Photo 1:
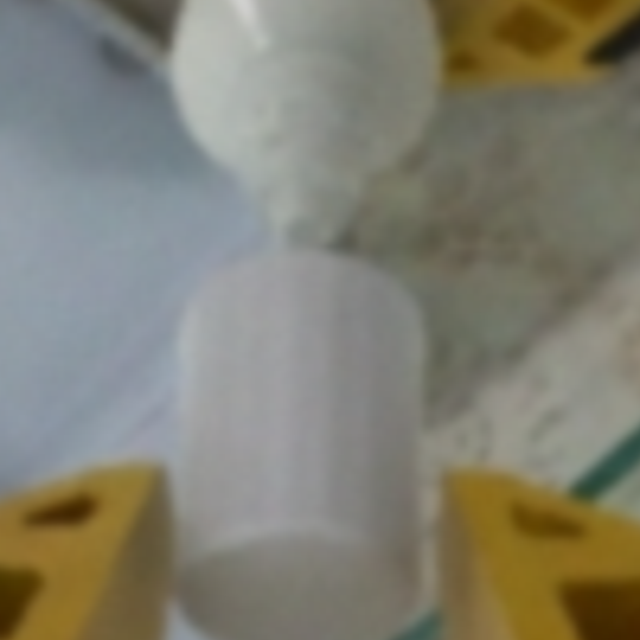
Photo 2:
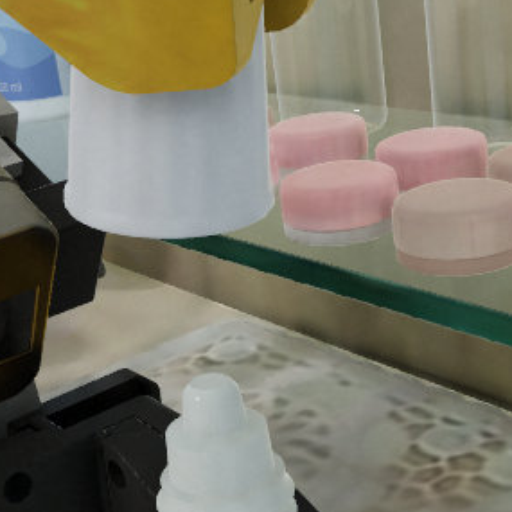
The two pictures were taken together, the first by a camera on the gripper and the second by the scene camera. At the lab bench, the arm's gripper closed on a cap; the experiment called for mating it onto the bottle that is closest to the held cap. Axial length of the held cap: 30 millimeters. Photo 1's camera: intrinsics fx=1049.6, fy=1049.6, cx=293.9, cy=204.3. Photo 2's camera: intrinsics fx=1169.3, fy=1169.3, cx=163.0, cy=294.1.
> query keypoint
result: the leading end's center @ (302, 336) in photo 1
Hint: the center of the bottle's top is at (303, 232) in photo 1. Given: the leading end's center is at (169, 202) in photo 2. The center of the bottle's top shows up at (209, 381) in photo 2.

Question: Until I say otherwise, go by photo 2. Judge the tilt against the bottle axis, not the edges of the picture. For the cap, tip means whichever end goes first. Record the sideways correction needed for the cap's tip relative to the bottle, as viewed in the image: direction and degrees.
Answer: Right, 8°
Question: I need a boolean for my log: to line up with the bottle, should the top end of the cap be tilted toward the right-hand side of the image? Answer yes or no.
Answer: no
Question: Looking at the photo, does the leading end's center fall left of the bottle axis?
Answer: Yes
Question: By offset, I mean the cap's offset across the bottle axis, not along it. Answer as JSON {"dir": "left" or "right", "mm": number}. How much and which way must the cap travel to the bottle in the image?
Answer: {"dir": "right", "mm": 1}
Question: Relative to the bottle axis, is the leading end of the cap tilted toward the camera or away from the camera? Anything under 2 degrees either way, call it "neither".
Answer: Away
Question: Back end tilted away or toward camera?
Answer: toward
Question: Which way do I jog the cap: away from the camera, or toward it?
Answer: toward
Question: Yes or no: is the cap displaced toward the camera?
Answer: No
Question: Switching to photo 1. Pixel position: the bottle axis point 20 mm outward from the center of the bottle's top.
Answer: (300, 330)
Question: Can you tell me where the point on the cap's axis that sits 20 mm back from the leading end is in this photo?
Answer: (298, 499)
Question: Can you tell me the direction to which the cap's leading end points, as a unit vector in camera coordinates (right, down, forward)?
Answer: [0.02, -0.62, 0.78]
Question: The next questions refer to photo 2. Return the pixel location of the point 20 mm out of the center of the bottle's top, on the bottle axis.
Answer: (185, 229)
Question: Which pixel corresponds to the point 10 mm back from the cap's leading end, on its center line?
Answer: (168, 120)
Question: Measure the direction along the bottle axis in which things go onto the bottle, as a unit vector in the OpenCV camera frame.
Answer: [0.15, 0.93, 0.34]
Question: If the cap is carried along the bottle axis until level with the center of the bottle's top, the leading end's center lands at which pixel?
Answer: (197, 380)
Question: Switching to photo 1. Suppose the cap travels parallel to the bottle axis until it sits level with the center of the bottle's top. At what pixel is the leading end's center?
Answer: (305, 221)
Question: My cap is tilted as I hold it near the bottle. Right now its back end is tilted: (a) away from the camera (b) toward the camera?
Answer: a
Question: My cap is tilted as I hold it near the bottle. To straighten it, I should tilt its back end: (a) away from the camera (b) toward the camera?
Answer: b
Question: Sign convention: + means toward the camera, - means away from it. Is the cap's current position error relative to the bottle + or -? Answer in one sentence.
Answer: The error is +.
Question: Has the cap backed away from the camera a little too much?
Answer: No
